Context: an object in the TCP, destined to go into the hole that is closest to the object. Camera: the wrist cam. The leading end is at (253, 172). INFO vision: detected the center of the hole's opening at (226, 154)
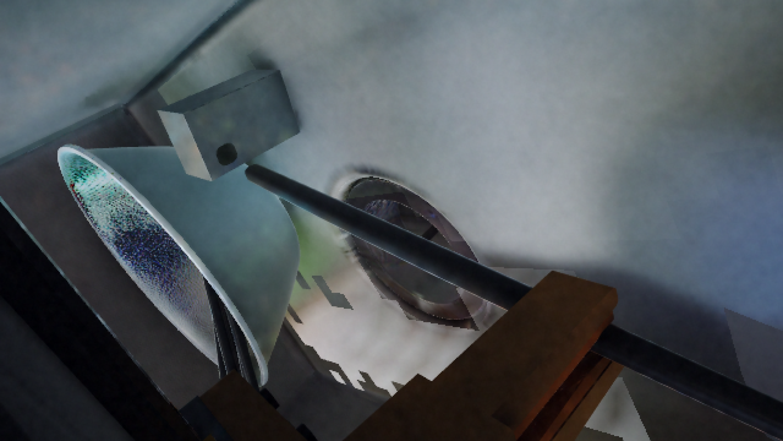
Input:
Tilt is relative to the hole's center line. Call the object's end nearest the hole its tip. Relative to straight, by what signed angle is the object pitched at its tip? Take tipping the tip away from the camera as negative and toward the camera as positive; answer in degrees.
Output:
-12°

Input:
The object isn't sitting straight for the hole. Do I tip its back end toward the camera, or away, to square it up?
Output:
Away

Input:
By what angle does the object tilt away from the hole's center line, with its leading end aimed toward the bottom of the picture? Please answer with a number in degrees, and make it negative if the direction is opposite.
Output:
-4

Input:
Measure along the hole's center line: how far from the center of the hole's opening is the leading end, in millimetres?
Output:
28 mm

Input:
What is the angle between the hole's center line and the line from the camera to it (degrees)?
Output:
31°

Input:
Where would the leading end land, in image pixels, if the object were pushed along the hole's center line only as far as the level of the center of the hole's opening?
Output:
(222, 164)

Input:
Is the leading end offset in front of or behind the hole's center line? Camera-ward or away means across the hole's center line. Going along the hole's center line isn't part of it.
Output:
in front

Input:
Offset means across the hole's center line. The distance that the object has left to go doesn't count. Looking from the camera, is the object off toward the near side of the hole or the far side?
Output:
Near side

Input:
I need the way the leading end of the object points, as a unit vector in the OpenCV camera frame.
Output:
[-0.56, -0.24, 0.79]

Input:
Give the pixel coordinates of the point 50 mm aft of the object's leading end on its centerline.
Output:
(297, 193)
